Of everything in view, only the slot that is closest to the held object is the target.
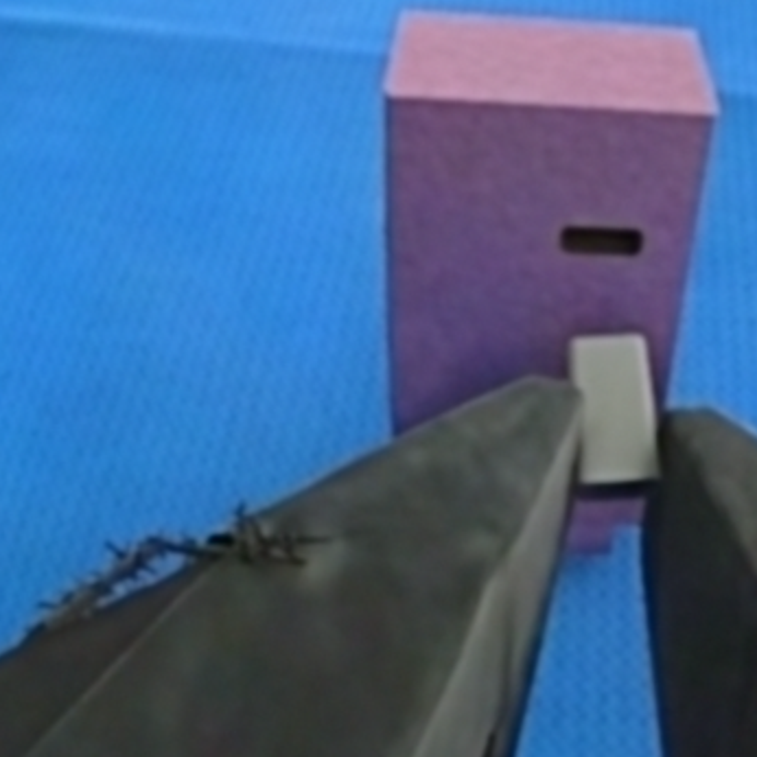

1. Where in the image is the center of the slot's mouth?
[601, 241]
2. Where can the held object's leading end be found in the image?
[605, 346]
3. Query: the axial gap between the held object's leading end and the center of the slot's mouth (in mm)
7.7
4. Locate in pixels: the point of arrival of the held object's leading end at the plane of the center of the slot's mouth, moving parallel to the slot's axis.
[598, 276]
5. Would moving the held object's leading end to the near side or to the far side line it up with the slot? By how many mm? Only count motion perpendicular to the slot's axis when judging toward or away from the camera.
3.0 mm to the near side
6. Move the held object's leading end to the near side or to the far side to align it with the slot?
Near side
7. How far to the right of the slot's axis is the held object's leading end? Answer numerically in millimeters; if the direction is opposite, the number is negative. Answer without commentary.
-0.5
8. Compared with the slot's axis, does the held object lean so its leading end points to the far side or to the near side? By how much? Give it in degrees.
1 degree to the far side
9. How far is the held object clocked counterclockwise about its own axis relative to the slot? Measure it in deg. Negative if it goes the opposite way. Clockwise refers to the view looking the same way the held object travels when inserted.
7
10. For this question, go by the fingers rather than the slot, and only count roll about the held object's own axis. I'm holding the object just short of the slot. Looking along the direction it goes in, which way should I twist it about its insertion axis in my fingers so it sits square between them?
Clockwise
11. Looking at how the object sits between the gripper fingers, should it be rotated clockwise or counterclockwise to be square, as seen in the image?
Clockwise
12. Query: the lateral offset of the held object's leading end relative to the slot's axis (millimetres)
3.1
